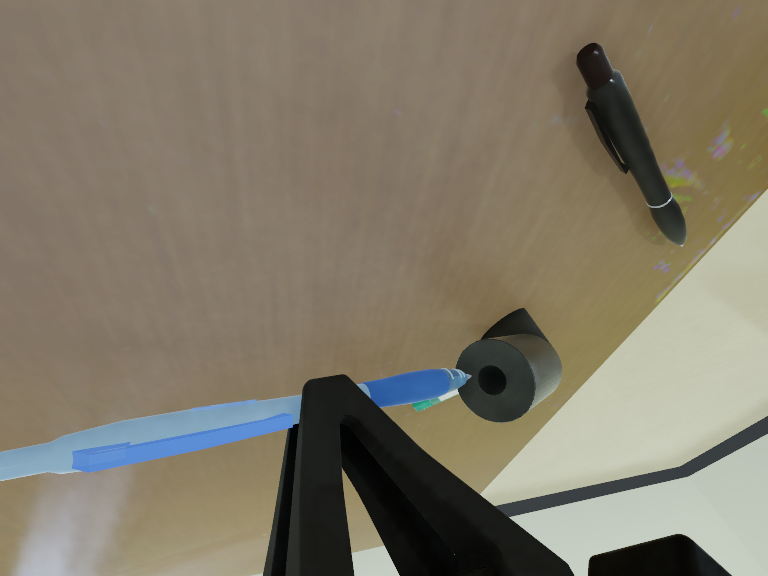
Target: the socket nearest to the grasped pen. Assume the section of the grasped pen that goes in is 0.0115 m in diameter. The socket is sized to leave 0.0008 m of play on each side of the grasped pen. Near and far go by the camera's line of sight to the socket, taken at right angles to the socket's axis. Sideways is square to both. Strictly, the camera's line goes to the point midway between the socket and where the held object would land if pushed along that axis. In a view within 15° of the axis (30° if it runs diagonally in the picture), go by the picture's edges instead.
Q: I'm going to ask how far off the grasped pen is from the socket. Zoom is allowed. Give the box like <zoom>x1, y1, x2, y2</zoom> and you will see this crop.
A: <zoom>390, 290, 530, 430</zoom>
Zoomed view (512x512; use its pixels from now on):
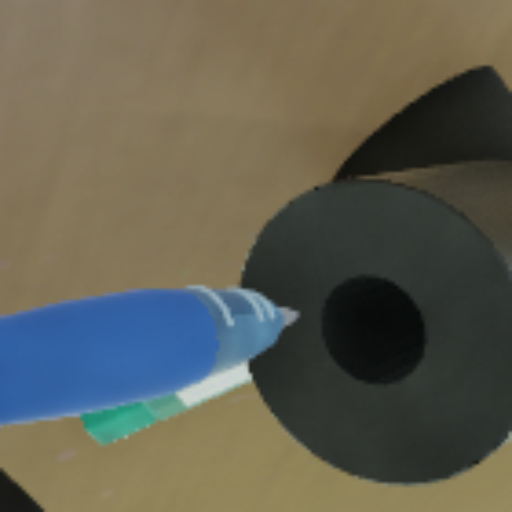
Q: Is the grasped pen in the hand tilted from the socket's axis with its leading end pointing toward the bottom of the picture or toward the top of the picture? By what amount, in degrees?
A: 5° down
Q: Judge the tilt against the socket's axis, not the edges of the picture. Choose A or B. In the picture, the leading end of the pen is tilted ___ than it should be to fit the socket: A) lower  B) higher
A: A
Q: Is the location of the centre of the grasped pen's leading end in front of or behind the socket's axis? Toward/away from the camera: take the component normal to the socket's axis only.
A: behind
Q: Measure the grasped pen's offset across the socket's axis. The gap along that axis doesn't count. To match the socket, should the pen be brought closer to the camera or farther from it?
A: Closer
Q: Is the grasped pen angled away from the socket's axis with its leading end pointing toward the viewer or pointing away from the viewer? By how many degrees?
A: 15° toward
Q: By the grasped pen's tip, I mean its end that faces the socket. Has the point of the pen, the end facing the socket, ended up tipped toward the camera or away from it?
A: Toward the camera
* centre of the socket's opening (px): (372, 329)
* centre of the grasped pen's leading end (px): (295, 314)
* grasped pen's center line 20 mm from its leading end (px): (177, 337)
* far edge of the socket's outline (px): (325, 346)
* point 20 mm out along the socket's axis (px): (304, 356)
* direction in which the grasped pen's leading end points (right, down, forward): [0.81, 0.03, 0.59]
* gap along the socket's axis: 9.3 mm
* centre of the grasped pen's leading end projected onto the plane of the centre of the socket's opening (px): (326, 304)
